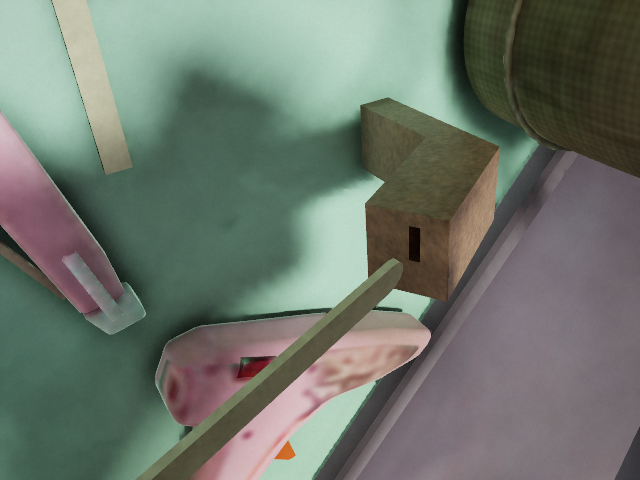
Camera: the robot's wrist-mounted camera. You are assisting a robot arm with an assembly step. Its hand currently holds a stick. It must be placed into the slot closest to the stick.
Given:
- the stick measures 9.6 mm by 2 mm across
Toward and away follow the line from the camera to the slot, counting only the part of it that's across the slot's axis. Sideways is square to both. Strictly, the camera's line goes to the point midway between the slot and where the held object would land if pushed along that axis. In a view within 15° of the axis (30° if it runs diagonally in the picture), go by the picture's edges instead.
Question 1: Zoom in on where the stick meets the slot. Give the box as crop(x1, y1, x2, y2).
crop(270, 150, 480, 360)
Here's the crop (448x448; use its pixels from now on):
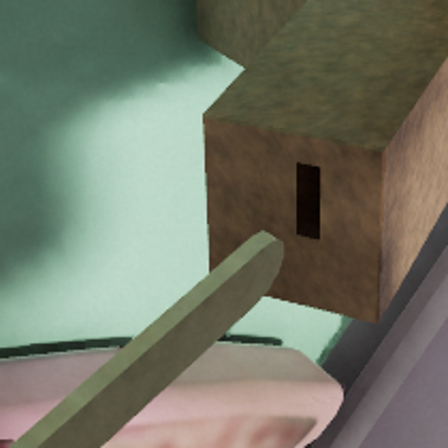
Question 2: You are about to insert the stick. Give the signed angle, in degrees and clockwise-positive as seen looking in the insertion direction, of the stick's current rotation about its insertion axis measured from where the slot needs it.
+11°
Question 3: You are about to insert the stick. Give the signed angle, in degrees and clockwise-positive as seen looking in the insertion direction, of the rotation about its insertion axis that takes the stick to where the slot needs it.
-11°
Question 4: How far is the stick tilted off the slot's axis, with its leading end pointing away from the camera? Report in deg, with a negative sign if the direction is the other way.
-9
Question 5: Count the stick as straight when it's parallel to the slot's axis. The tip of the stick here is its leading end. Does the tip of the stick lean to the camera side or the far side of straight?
It leans to the camera side, by 9°.
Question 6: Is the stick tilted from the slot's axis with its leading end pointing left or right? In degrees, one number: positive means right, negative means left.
10
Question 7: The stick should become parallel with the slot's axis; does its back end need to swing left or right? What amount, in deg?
right, 10°
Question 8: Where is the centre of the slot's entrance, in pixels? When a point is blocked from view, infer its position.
(308, 201)
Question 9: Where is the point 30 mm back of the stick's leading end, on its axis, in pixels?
(107, 402)
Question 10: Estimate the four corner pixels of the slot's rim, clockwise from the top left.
(296, 162), (320, 167), (319, 240), (296, 234)
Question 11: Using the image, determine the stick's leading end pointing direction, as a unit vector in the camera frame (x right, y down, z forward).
[0.65, -0.49, 0.58]
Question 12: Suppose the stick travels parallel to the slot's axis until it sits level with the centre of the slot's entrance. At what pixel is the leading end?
(319, 191)
